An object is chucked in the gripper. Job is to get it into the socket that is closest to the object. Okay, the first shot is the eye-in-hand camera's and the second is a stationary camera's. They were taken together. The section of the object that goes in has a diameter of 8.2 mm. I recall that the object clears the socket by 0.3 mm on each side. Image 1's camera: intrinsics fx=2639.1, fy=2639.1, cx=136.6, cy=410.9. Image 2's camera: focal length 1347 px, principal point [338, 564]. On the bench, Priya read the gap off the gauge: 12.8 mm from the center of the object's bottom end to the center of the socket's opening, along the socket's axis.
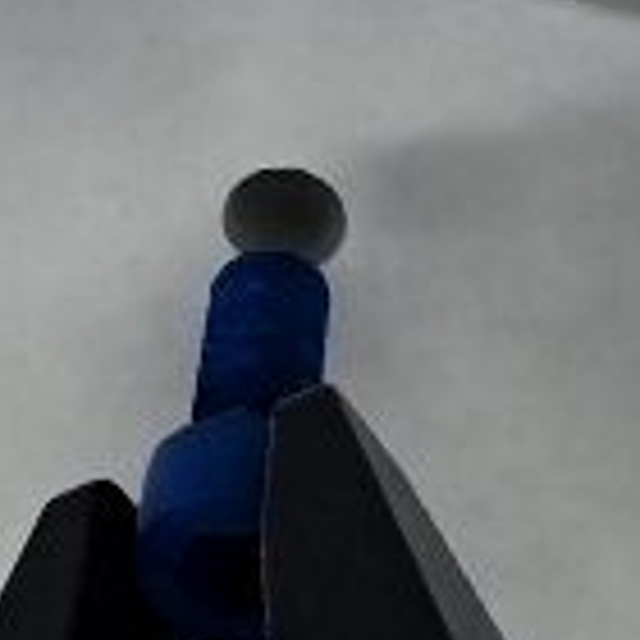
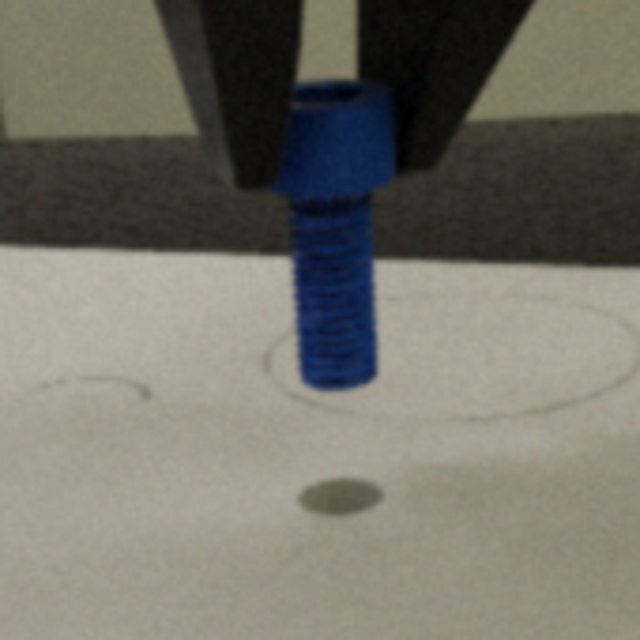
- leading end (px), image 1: [270, 292]
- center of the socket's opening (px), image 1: [284, 221]
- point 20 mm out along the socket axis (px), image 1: [256, 382]
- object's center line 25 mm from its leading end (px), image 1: [239, 539]
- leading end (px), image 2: [338, 374]
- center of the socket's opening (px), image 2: [340, 495]
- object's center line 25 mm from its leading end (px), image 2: [325, 129]
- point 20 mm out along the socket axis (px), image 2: [328, 314]
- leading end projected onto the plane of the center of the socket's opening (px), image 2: [346, 485]
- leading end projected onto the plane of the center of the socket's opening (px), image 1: [288, 193]
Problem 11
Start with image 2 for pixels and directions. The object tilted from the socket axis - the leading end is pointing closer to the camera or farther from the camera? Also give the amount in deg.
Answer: farther, 3°
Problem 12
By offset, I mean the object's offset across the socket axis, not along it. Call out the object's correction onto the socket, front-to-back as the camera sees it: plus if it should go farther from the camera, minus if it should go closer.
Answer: -2.4 mm
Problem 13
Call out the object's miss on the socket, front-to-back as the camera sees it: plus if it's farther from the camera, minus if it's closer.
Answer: +2.4 mm
